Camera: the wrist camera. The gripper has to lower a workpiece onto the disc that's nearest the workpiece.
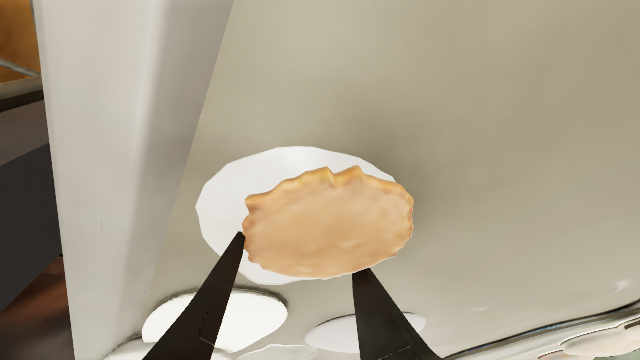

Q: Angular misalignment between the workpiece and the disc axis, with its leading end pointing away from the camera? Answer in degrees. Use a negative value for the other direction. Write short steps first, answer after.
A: If it were straight, the workpiece would be seen about 52° from end-on
It's seen about 57° from end-on
Its back end leans 57 - 52 = 5° farther from the camera, so its leading end points closer to the camera
Answer: -5
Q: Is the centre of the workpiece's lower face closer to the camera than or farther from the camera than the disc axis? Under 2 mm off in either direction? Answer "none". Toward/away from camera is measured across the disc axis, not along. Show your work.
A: Leading end at [327, 231], disc at [305, 235]
Gap along the axis ≈ 15.7 mm
Pushed straight on, it lands at [324, 210]
Its miss has a component of 22.0 px closer to the camera
Scale that way ≈ 1.02 px/mm
Offset = 22.0 / 1.02 = 21.6 mm
Answer: Closer
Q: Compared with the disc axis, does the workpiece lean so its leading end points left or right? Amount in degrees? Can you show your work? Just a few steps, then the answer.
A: Leading end at [327, 231]
10 mm back along its center line: [330, 247]
If it were straight, that would be at [330, 246]
The difference has a component of 0.7 px left
At about 1.93 px/mm, that's 0.7 / 1.93 = 0.4 mm
Its back end leans asin(0.4 / 10) = 2° that way, so its leading end points right
Answer: Right, 2°
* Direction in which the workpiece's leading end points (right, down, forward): [-0.09, -0.66, 0.74]
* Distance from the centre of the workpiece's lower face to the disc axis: 25.6 mm
